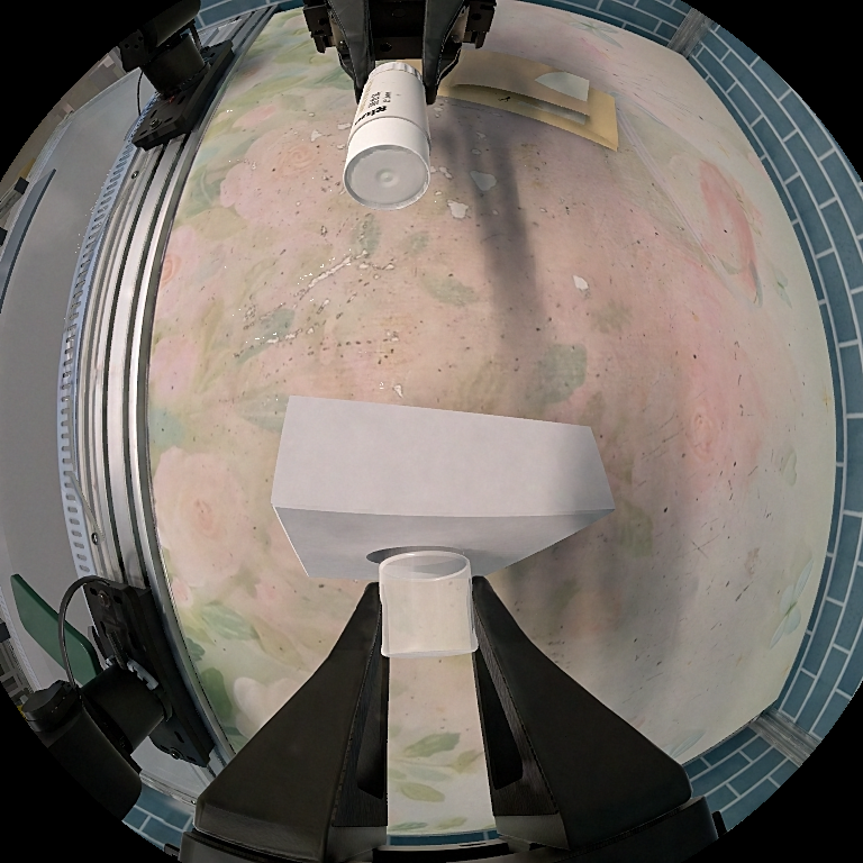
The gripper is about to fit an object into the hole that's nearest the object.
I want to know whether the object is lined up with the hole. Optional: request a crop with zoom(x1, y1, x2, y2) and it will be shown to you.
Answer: zoom(320, 460, 550, 690)
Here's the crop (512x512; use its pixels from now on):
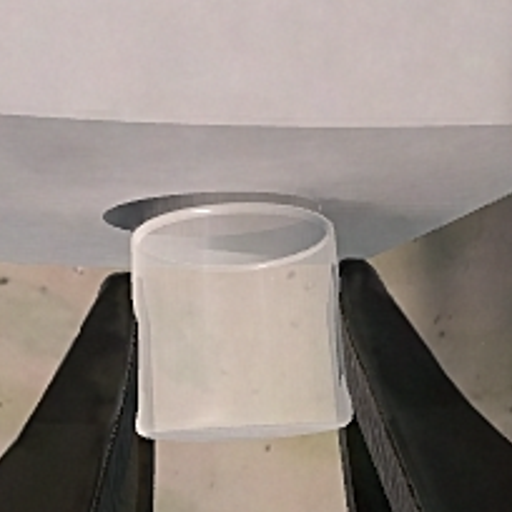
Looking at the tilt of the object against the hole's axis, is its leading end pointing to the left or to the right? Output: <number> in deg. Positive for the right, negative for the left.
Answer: 0
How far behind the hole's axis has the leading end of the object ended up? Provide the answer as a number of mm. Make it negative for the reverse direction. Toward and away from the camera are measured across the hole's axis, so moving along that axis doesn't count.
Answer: -2.5
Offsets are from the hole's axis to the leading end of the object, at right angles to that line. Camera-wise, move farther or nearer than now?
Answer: Farther
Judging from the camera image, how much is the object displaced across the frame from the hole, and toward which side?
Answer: 2.6 mm toward the right
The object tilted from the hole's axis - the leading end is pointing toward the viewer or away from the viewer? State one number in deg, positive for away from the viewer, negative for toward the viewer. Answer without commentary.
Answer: 9
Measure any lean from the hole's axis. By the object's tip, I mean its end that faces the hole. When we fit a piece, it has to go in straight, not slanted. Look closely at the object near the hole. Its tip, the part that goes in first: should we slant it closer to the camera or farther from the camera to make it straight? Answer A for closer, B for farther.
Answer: A
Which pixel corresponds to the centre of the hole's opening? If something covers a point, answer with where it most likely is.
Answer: [211, 217]
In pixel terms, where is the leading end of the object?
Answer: [233, 238]
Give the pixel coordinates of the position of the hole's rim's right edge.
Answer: [319, 210]
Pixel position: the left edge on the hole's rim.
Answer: [103, 220]
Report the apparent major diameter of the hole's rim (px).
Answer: 217 px
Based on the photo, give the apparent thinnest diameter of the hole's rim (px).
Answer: 44 px
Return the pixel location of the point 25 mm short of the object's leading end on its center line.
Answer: [244, 430]
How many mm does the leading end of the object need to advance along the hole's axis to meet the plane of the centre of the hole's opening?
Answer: 3.5 mm
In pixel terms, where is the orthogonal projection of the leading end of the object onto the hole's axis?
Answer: [213, 242]
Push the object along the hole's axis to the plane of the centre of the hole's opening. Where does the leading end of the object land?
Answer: [231, 212]
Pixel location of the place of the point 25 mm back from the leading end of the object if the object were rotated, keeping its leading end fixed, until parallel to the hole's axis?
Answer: [245, 430]
